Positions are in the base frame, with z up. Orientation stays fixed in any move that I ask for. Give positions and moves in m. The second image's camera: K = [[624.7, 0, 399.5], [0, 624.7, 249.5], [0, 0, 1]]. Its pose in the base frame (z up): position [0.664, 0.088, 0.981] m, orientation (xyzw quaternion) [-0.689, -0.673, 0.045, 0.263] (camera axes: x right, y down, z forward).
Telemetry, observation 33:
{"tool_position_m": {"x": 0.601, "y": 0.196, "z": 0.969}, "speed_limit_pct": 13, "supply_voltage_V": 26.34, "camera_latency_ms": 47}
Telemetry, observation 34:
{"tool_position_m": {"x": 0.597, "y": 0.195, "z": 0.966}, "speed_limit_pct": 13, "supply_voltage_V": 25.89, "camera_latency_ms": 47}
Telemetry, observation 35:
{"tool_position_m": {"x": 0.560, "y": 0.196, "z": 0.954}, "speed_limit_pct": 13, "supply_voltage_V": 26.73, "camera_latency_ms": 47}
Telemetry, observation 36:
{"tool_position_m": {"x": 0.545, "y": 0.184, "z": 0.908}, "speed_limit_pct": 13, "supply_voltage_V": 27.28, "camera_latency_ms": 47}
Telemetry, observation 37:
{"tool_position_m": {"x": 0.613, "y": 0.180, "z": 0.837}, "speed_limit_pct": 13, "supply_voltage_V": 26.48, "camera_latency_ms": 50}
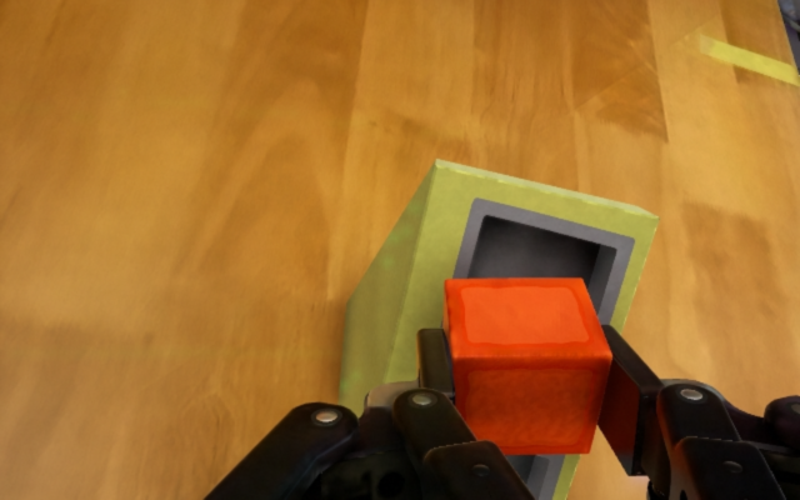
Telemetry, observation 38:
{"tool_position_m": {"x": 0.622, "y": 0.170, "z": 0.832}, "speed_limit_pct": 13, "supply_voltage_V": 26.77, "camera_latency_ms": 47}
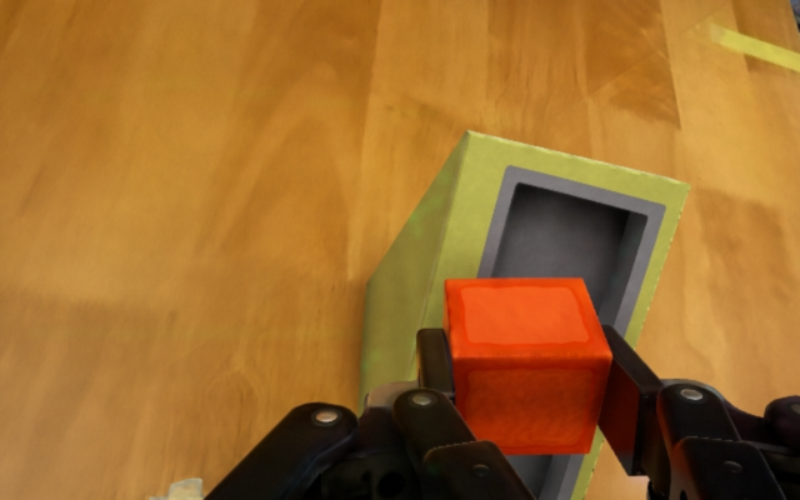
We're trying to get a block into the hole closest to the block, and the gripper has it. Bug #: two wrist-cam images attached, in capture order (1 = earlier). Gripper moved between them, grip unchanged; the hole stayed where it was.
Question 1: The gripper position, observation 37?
{"x": 0.613, "y": 0.180, "z": 0.837}
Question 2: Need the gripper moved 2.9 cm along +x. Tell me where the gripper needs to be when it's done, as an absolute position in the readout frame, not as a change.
{"x": 0.651, "y": 0.170, "z": 0.832}
